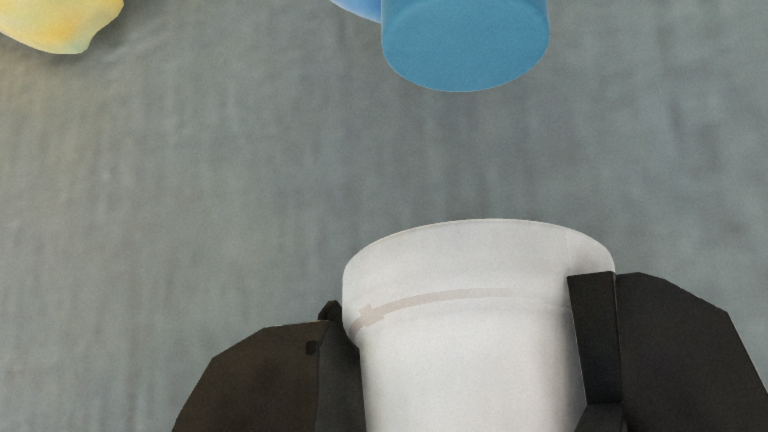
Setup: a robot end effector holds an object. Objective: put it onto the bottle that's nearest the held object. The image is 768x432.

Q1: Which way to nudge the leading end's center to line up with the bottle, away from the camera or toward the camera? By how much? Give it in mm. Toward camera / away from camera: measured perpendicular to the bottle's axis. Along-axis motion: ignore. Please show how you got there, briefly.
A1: Leading end at [476, 271], bottle at [465, 48]
Gap along the axis ≈ 18.1 mm
Pushed straight on, it lands at [468, 106]
Its miss has a component of 58.6 px away from the camera
Scale that way ≈ 5.81 px/mm
Offset = 58.6 / 5.81 = 10.1 mm
Answer: toward, 10.1 mm
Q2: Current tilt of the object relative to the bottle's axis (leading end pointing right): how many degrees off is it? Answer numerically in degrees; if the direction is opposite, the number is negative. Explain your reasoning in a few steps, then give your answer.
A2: Leading end at [476, 271]
10 mm back along its center line: [482, 377]
If it were straight, that would be at [481, 377]
The difference has a component of 0.9 px right
At about 11.36 px/mm, that's 0.9 / 11.36 = 0.1 mm
Its back end leans asin(0.1 / 10) = 1° that way, so its leading end points left
Answer: -1
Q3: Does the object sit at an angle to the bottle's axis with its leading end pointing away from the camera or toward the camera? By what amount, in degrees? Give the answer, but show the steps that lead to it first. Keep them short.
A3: Leading end at [476, 271]
10 mm back along its center line: [482, 377]
If it were straight, that would be at [481, 377]
The difference has a component of 0.0 px away from the camera
At about 2.83 px/mm, that's 0.0 / 2.83 = 0.0 mm
Its back end leans asin(0.0 / 10) = 0° that way
Answer: 0°
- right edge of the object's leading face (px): [612, 265]
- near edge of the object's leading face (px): [473, 216]
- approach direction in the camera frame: [0.00, -0.91, 0.42]
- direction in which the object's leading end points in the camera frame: [-0.01, -0.91, 0.42]
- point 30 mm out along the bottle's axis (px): [481, 369]
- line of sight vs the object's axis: 69°
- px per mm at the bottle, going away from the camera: 6.5
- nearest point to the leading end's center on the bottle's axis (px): [474, 228]
